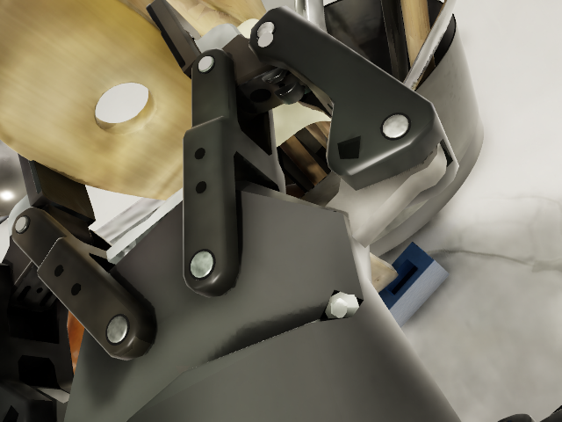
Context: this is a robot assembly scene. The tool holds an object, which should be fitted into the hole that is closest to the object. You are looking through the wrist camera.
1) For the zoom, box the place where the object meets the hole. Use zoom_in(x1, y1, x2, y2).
zoom_in(320, 220, 440, 340)
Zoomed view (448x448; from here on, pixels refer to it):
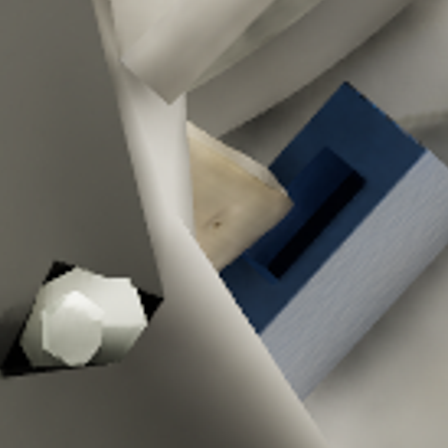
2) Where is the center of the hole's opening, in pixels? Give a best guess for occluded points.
(299, 215)
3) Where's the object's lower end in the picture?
(238, 229)
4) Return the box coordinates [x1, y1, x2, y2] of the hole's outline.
[232, 144, 368, 286]
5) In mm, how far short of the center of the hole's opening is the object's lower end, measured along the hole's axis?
3.4 mm
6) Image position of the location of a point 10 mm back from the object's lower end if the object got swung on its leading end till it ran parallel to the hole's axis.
(220, 218)
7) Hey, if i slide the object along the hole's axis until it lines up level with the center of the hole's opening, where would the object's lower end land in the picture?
(244, 233)
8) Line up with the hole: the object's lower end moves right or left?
Right
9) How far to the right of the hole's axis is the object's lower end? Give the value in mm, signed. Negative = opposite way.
-11.2
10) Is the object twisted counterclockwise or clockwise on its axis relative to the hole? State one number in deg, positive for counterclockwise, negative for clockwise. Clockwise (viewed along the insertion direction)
-9
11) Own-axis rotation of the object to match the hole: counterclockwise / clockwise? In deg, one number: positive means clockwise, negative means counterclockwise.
-9
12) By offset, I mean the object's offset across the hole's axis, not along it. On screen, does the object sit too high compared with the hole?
No
